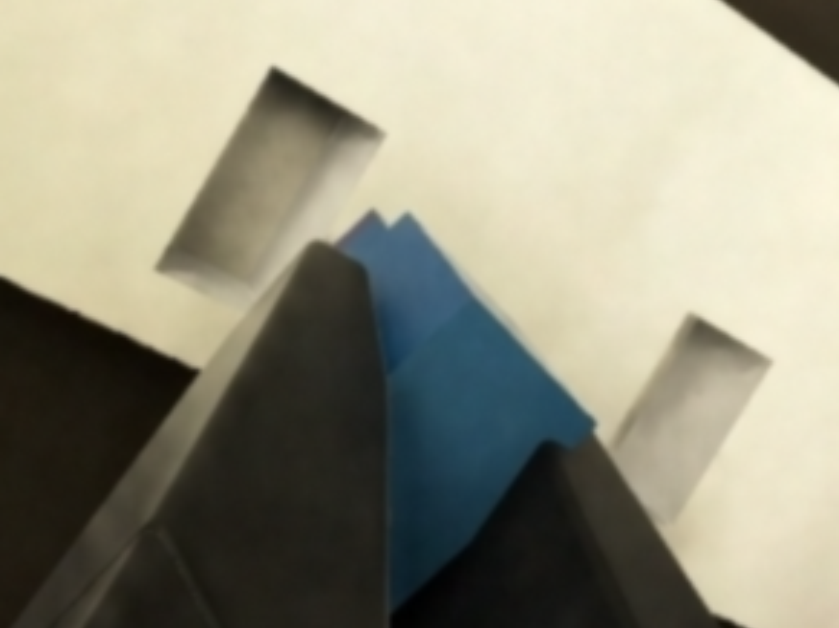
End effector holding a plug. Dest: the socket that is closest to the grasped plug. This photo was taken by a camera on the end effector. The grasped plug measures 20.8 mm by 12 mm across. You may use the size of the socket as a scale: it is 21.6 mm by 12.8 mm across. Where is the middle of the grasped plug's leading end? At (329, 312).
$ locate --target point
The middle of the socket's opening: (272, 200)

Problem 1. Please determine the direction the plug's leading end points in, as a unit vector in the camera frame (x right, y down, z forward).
[-0.23, -0.30, 0.93]
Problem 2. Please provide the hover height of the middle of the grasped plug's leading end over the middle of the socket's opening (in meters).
0.0202
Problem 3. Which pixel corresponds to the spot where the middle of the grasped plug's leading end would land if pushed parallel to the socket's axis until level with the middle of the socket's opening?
(280, 248)
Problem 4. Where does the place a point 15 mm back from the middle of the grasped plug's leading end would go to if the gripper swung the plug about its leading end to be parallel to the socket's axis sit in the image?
(380, 378)
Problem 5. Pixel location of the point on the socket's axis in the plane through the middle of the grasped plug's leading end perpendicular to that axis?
(320, 255)
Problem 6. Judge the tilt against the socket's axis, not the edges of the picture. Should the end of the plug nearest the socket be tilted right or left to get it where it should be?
left
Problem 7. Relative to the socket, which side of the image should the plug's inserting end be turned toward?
Left
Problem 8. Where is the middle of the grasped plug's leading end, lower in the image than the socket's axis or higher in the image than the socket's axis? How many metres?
0.0047 m lower
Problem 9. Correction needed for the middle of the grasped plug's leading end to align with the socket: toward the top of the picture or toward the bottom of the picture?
up
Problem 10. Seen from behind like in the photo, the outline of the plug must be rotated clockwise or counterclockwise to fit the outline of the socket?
counterclockwise
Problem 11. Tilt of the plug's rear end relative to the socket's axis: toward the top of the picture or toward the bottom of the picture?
down
